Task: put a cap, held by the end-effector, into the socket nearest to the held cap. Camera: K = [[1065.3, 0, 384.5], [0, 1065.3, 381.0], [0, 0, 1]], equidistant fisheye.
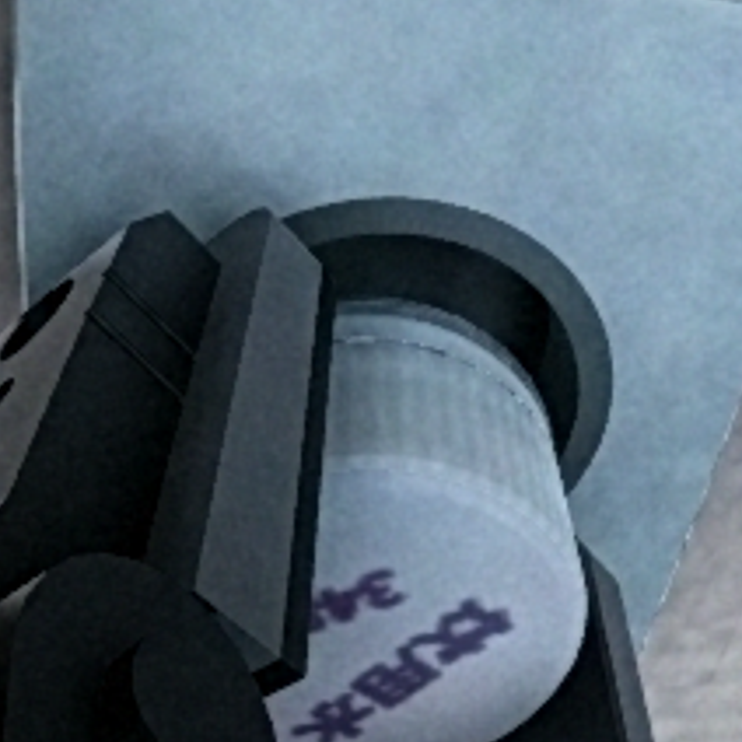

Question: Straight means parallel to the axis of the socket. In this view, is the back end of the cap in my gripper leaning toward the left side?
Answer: Yes

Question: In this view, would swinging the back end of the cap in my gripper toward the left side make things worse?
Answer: Yes

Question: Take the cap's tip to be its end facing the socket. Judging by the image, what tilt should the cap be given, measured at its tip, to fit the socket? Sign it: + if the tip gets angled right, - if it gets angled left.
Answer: -2.5°

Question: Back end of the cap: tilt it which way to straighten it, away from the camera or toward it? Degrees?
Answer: Away from the camera, 2.2°

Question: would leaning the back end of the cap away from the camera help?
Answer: yes

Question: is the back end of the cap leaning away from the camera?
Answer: no

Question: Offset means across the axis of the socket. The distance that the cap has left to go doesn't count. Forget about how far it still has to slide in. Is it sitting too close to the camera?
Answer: No

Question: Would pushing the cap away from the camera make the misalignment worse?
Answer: Yes

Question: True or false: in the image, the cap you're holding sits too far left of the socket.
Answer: True
